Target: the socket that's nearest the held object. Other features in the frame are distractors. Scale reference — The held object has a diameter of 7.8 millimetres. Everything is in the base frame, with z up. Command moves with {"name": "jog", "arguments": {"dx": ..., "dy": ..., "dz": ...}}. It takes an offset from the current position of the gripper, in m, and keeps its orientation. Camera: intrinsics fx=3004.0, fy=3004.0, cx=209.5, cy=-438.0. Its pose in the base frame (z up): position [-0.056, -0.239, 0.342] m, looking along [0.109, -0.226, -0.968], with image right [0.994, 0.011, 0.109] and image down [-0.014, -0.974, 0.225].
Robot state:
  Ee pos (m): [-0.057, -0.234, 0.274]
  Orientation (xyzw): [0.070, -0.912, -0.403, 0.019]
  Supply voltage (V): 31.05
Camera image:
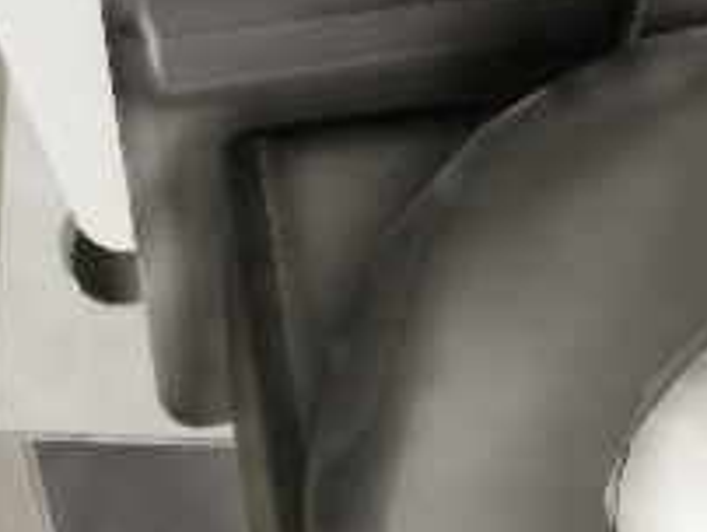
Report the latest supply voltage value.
31.05 V
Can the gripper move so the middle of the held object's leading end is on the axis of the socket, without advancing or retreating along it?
{"name": "jog", "arguments": {"dx": -0.001, "dy": -0.002, "dz": 0.001}}
